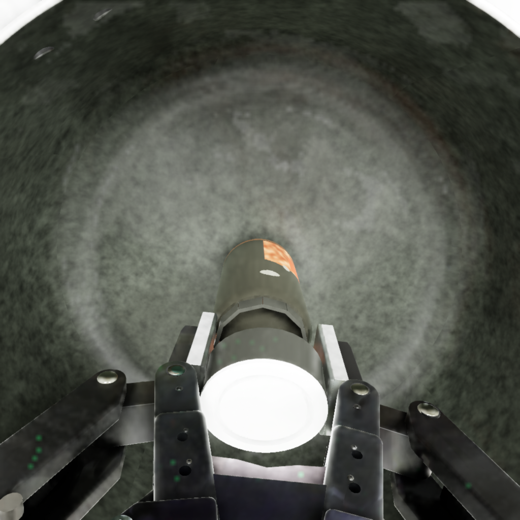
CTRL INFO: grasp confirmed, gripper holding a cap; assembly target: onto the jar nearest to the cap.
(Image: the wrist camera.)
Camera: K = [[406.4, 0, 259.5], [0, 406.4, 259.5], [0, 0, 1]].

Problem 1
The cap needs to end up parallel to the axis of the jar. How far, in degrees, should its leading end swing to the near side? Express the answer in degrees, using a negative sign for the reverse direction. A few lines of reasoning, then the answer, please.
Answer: If it were straight, the cap would be seen about 34° from end-on
It's seen about 45° from end-on
Its back end leans 45 - 34 = 11° to the far side, so its leading end points to the near side
Final answer: -11

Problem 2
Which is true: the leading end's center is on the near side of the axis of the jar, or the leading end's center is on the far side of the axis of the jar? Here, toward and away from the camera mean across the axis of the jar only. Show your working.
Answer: Leading end at (264, 373), jar at (261, 347)
Gap along the axis ≈ 10.3 mm
Pushed straight on, it lands at (263, 357)
Its miss has a component of 9.9 px to the far side
Scale that way ≈ 2.33 px/mm
Offset = 9.9 / 2.33 = 4.2 mm
Final answer: far side

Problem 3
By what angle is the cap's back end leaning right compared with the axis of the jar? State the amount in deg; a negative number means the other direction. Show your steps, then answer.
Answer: Leading end at (264, 373)
10 mm back along its center line: (263, 395)
If it were straight, that would be at (265, 390)
The difference has a component of 1.6 px left
At about 3.02 px/mm, that's 1.6 / 3.02 = 0.5 mm
Its back end leans asin(0.5 / 10) = 3° that way, so its leading end points right
Final answer: -3

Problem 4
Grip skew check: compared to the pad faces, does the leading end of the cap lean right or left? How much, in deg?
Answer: 0°
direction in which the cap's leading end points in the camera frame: [0.03, -0.48, 0.87]
